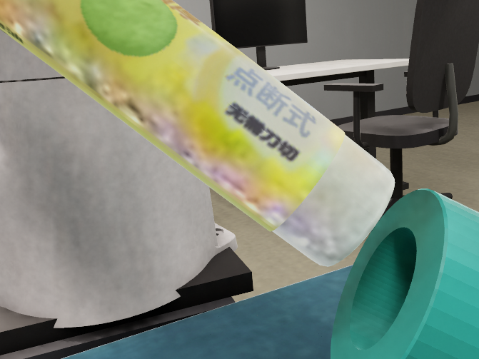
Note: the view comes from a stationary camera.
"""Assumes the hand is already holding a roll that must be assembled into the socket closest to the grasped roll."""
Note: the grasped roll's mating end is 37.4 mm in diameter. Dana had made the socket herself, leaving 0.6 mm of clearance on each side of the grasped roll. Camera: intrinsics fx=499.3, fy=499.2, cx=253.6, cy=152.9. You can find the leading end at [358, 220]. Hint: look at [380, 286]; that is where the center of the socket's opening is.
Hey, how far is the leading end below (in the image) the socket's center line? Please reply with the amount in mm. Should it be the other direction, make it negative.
-15.1
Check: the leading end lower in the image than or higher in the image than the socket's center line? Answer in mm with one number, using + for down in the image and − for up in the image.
-15.1
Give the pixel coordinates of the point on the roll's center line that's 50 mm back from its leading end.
[226, 121]
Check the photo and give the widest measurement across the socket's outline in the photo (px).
131 px
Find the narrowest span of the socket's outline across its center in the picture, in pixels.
49 px
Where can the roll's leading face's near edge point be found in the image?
[377, 225]
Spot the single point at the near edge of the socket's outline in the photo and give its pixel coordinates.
[404, 301]
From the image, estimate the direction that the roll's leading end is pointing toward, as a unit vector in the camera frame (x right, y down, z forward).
[0.80, 0.60, 0.03]
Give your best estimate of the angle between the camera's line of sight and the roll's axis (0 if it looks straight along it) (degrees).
74.3°
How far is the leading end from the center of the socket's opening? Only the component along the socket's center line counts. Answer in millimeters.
14.5 mm
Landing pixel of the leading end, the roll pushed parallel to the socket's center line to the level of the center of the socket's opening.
[401, 240]
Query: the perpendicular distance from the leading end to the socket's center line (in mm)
15.1 mm
